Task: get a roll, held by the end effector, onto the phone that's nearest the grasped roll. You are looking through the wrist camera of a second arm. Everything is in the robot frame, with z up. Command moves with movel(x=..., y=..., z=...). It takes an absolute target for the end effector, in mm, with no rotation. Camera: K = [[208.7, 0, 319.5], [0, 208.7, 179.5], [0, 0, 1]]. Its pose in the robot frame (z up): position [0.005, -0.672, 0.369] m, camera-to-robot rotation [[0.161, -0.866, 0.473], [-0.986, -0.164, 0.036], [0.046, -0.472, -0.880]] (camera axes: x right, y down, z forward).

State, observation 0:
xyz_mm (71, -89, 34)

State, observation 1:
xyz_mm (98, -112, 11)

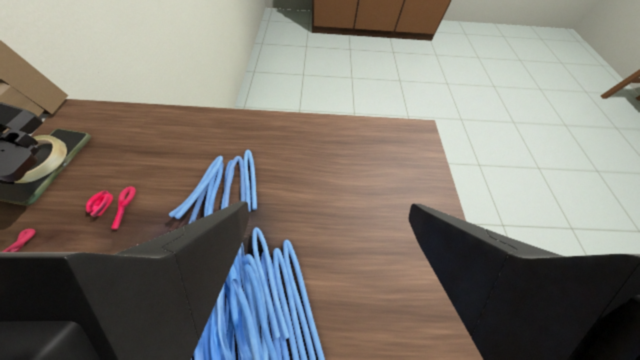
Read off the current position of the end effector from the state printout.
(98, -112, 11)

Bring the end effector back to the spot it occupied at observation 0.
movel(x=71, y=-89, z=34)
